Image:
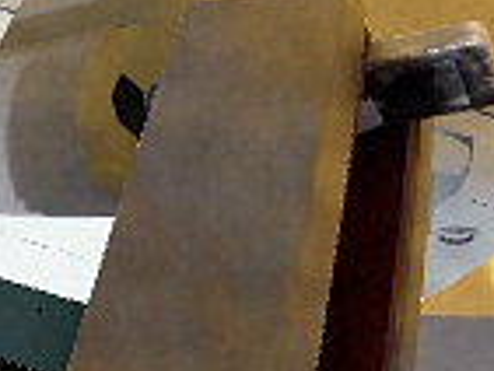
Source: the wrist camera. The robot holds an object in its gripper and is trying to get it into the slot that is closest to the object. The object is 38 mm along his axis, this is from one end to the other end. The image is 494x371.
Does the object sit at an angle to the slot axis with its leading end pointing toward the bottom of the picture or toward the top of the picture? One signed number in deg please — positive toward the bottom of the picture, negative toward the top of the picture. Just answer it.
0

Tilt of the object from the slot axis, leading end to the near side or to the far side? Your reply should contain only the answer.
near side

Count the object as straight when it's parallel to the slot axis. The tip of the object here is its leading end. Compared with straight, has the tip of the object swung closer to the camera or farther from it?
closer

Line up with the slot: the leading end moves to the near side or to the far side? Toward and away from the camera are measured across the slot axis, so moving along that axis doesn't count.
far side
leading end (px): (167, 120)
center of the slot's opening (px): (146, 119)
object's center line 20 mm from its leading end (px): (329, 96)
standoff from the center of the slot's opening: 0.007 m
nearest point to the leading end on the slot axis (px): (189, 114)
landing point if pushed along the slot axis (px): (123, 125)
